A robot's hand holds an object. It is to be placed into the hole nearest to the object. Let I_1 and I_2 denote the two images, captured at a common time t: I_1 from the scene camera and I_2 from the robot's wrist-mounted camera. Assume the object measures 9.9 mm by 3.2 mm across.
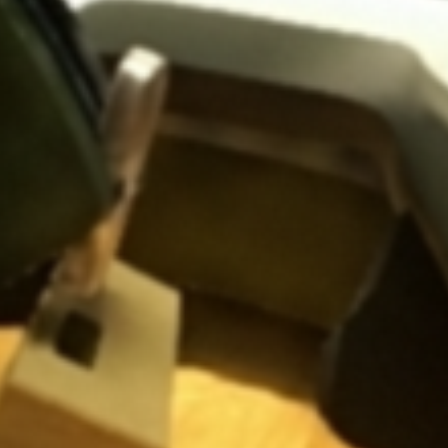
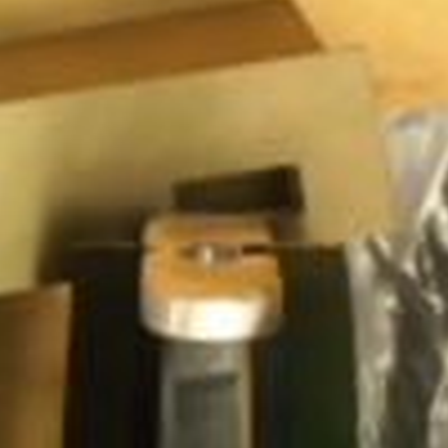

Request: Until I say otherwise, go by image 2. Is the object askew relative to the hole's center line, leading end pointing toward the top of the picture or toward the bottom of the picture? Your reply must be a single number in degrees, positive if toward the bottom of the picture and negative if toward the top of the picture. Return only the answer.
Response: -11
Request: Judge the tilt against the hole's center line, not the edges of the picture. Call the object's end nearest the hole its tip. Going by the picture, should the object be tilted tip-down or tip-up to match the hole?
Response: tip-down
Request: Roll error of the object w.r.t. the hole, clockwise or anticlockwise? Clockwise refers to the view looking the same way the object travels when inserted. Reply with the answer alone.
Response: Clockwise
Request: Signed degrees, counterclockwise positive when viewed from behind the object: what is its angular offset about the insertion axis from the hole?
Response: -10
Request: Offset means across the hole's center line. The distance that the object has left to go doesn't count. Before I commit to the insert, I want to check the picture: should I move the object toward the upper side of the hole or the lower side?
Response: Move it toward the upper side in the picture.
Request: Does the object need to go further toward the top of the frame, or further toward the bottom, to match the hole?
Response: Further toward the top
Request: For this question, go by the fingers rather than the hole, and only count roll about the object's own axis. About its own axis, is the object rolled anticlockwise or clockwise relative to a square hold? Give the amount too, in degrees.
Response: 1 degree clockwise
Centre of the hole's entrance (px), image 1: (79, 338)
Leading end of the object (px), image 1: (80, 288)
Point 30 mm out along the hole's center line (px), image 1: (228, 68)
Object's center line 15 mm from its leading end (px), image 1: (121, 149)
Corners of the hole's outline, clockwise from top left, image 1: (68, 307), (104, 325), (92, 372), (51, 352)
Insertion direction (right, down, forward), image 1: [-0.50, 0.77, 0.40]
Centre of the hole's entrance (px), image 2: (238, 198)
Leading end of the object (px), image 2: (204, 231)
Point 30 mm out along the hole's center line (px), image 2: (262, 214)
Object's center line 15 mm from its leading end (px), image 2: (210, 282)
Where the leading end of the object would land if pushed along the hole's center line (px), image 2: (203, 229)
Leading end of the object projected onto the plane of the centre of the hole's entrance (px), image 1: (65, 315)
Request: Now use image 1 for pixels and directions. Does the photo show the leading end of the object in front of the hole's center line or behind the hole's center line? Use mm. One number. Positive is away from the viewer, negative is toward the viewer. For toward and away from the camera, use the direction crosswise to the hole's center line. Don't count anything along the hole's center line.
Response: 3.2
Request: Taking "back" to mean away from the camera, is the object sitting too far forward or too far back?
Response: too far back
